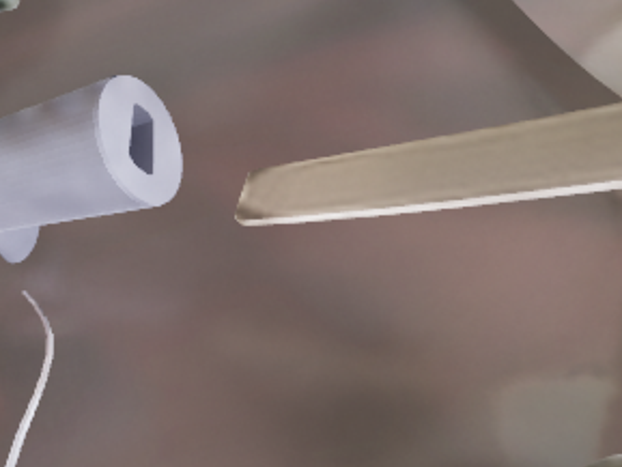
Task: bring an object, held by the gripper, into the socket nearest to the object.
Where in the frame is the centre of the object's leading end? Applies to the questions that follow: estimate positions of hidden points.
[234, 202]
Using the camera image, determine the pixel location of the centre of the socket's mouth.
[142, 138]
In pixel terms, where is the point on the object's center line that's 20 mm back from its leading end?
[501, 161]
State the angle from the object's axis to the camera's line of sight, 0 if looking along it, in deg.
65 deg
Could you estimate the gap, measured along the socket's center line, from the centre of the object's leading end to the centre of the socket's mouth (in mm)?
9.4 mm
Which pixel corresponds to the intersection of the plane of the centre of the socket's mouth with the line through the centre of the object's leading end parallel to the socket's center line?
[151, 214]
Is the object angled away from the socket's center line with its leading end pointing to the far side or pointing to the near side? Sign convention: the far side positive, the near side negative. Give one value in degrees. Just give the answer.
0
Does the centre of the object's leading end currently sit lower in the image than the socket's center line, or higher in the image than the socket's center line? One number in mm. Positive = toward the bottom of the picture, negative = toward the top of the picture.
9.2
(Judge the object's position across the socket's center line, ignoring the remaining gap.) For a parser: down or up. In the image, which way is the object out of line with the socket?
down
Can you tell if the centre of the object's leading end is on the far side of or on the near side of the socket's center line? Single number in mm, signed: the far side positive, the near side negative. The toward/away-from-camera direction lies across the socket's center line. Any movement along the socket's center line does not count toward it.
-2.8
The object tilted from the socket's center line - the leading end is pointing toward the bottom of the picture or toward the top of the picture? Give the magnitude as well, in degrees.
0 deg
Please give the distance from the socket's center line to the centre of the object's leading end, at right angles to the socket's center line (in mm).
9.6 mm
